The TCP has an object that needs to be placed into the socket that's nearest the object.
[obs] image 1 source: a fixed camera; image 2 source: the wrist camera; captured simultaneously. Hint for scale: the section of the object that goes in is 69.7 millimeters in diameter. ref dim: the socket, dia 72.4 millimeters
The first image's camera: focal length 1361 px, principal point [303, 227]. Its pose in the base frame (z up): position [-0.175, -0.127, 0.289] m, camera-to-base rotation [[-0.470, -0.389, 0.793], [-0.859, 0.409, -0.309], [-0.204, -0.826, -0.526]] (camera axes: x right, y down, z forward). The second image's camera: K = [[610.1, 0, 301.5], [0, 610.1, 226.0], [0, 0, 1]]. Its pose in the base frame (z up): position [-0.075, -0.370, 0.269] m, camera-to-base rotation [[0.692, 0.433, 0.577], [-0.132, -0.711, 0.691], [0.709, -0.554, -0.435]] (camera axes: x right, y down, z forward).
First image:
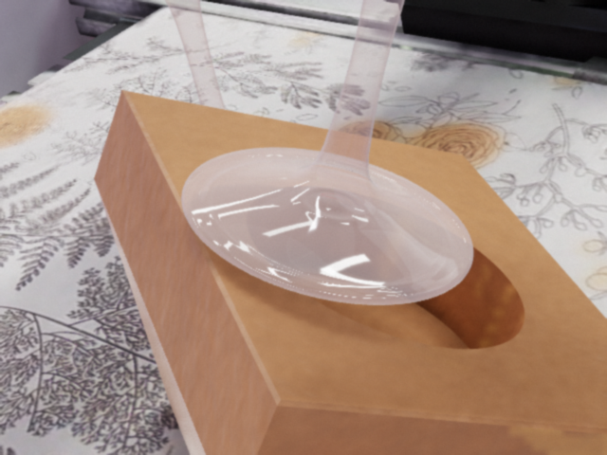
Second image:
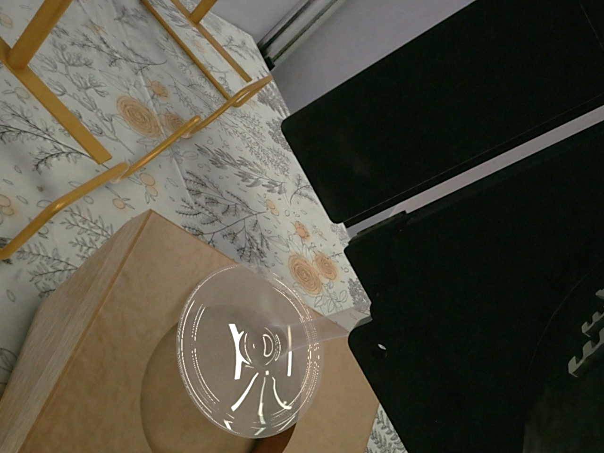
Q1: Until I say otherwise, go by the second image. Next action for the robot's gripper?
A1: Tilt the object's tail end 7.4 degrees down in the image and 2.9 degrees toward the camera, pivoting on its leading end. Shift the object 19 mm down in the image and 7 mm toward the camera. Then push it straight in.
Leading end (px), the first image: [327, 224]
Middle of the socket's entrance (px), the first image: [387, 261]
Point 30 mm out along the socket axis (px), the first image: [432, 154]
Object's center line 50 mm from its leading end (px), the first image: [377, 27]
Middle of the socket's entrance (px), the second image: [227, 394]
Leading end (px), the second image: [253, 347]
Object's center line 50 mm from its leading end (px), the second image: [332, 326]
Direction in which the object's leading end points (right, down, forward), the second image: [-0.60, 0.29, 0.74]
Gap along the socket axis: 8 mm
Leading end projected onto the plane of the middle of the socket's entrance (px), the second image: [244, 347]
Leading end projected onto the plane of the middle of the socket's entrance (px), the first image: [316, 253]
